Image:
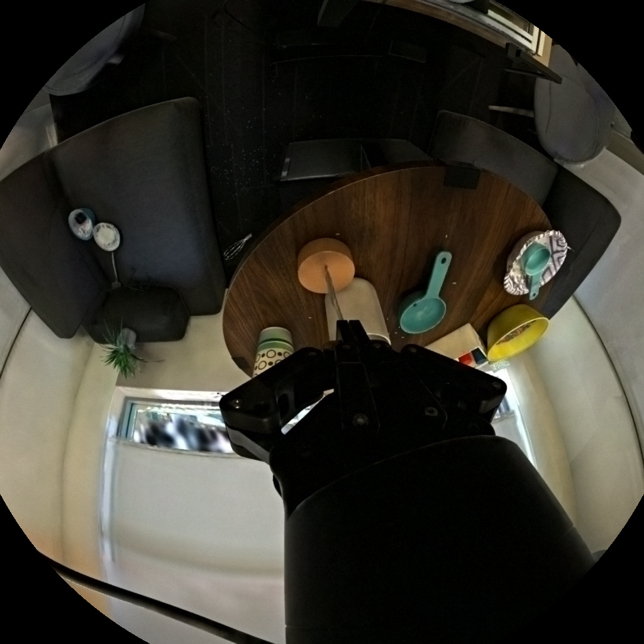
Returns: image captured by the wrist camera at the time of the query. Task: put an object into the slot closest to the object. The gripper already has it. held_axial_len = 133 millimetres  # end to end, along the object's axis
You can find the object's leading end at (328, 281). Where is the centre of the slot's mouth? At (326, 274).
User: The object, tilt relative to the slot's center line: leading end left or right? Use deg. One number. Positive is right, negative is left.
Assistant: -4
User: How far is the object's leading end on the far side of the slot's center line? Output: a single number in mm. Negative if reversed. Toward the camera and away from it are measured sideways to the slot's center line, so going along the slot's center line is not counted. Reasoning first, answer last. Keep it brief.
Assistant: Leading end at (328, 281), slot at (326, 274)
Gap along the axis ≈ 35.9 mm
Pushed straight in, it lands at (324, 260)
Its miss has a component of 13.8 px toward the camera
Scale that way ≈ 0.61 px/mm
Offset = 13.8 / 0.61 = 22.6 mm
So: -22.6
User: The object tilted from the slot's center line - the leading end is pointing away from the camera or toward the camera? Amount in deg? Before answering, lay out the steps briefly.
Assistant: If it were straight, the object would be seen about 45° from end-on
It's seen about 21° from end-on
Its tail end leans 45 - 21 = 24° toward the camera, so its leading end points away from the camera
So: Away, 24 degrees
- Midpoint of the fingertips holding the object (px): (347, 332)
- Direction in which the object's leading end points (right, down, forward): [-0.09, -0.48, 0.87]
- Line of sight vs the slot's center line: 43 degrees
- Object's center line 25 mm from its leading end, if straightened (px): (330, 298)
